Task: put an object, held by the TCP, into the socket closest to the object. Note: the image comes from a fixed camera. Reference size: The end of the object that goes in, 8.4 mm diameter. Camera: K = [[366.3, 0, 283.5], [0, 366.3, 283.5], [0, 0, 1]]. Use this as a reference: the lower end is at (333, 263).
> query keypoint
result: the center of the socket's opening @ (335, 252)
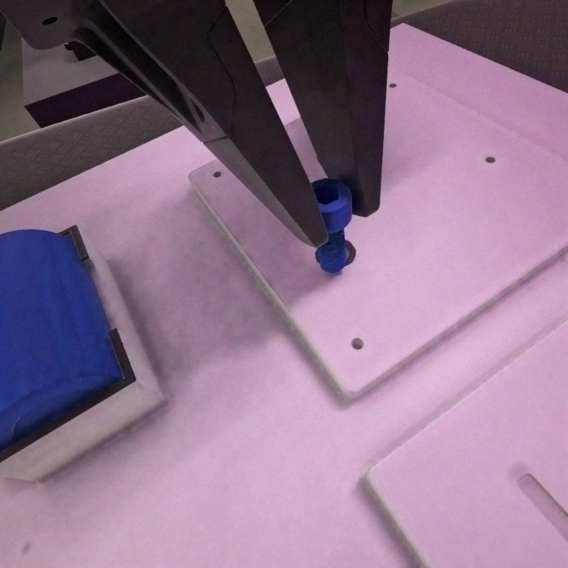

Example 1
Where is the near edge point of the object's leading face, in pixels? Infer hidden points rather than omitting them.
(333, 273)

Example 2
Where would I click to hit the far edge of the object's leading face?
(332, 253)

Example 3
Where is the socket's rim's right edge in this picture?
(349, 252)

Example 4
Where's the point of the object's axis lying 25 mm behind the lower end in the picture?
(328, 202)

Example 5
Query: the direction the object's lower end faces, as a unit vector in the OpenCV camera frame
[0.16, 0.58, 0.80]

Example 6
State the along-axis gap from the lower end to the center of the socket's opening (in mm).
1 mm

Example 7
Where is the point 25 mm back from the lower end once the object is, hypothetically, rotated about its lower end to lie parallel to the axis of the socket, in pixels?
(331, 205)

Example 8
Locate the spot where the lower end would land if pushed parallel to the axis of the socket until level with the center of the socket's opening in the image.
(333, 265)

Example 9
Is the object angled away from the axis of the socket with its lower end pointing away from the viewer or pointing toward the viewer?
toward

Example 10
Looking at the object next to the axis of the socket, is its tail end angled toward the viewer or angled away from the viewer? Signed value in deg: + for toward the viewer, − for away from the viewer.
-3

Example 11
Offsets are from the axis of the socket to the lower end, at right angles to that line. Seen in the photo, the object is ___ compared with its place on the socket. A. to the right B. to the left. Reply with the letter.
B

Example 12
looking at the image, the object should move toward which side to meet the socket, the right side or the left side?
the right side

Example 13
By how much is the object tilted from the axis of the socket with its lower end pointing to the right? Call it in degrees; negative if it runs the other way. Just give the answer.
2

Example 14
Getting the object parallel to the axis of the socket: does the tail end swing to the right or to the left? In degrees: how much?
right, 2°

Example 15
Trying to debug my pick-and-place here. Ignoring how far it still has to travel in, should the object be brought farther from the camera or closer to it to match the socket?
Farther

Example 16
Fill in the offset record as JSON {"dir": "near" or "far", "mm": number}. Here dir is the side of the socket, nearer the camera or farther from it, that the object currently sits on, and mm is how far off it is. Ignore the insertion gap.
{"dir": "near", "mm": 5}
